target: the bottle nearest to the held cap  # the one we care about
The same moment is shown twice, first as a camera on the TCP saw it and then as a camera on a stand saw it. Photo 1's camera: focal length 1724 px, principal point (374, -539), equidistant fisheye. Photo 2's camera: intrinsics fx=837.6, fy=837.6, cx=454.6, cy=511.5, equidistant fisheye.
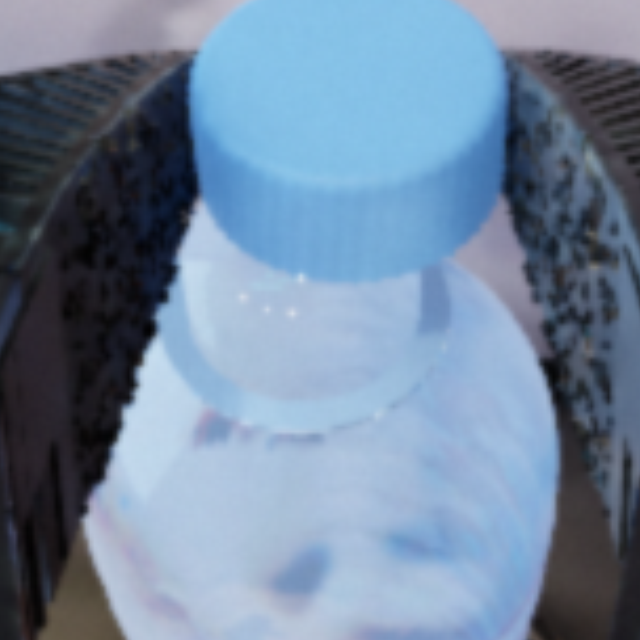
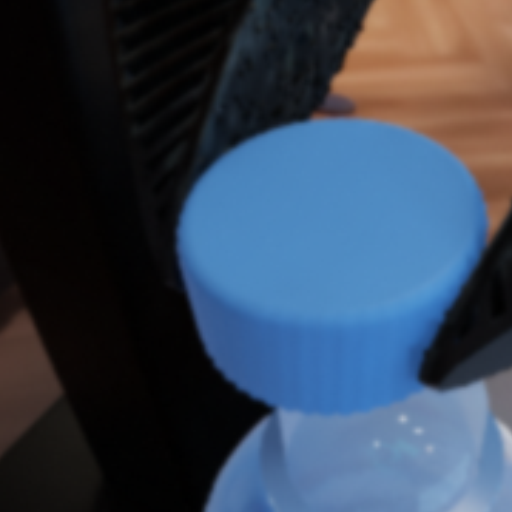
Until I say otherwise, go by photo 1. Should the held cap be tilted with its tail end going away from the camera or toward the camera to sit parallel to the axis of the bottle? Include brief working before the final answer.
If it were straight, the held cap would be seen about 39° from end-on
It's seen about 43° from end-on
Its tail end leans 43 - 39 = 4° away from the camera, so its leading end points toward the camera
Answer: toward

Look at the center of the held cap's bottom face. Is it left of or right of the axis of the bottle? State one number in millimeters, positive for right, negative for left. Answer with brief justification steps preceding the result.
Leading end at (351, 168), bottle at (299, 253)
Gap along the axis ≈ 14.5 mm
Pushed straight on, it lands at (354, 252)
Its miss has a component of 54.5 px right
Scale that way ≈ 9.54 px/mm
Offset = 54.5 / 9.54 = 5.7 mm
Answer: 5.7
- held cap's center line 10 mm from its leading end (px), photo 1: (348, 99)
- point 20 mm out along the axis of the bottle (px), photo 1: (291, 135)
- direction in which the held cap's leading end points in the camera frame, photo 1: [0.02, 0.92, 0.40]
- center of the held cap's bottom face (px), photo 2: (337, 299)
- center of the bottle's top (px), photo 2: (383, 399)
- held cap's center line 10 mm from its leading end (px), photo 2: (332, 233)
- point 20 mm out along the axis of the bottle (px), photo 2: (386, 278)
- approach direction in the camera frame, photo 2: [-0.08, 0.51, 0.86]
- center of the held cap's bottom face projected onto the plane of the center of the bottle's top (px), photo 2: (340, 383)
